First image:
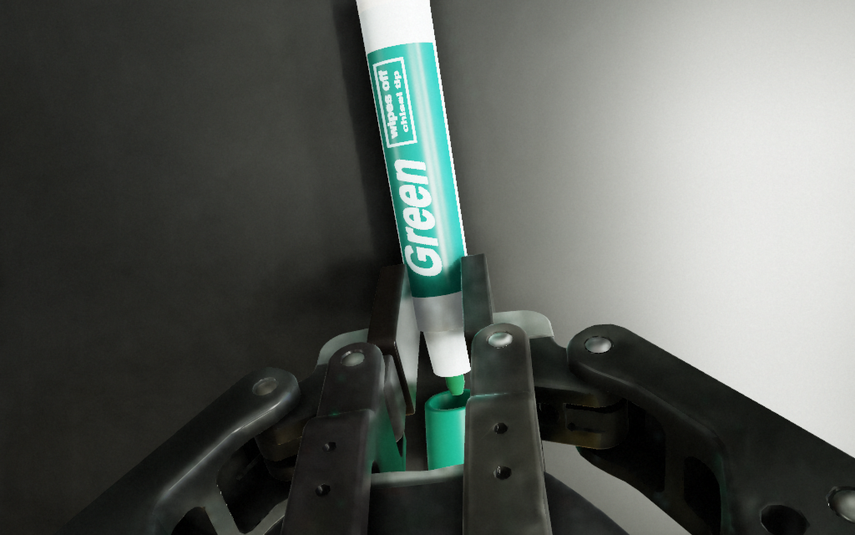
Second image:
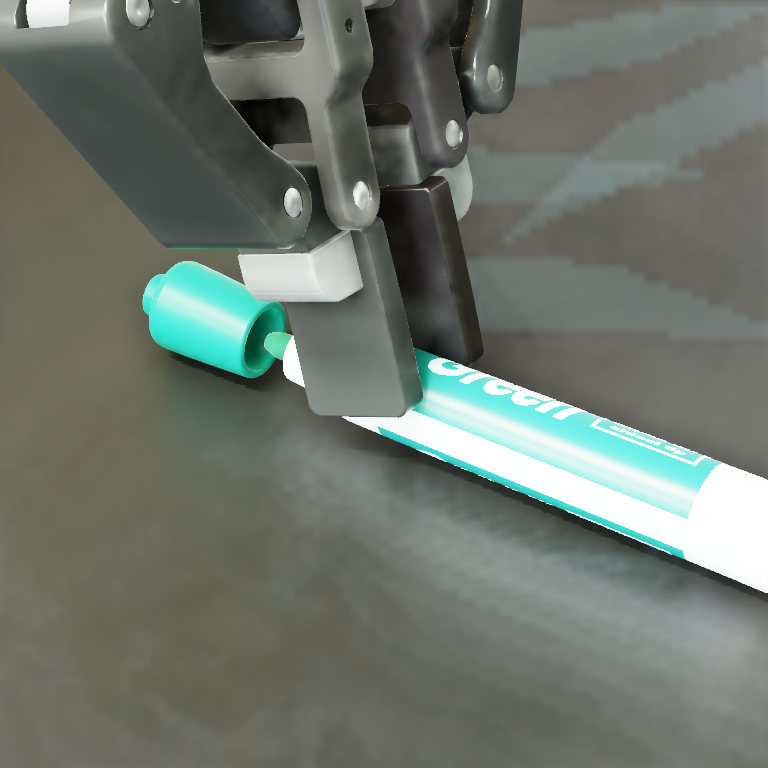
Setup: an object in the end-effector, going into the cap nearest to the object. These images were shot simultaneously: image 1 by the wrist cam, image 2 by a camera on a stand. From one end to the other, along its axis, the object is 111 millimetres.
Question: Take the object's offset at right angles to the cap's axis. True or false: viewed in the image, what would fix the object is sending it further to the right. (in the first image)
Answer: False

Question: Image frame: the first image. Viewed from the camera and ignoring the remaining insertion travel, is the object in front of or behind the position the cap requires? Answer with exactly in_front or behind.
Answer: in_front

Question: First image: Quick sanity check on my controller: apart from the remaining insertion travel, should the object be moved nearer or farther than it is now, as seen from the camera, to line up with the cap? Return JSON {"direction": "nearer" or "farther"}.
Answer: {"direction": "farther"}

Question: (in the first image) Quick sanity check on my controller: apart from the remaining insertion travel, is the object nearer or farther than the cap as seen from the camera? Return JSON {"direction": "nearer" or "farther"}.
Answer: {"direction": "nearer"}
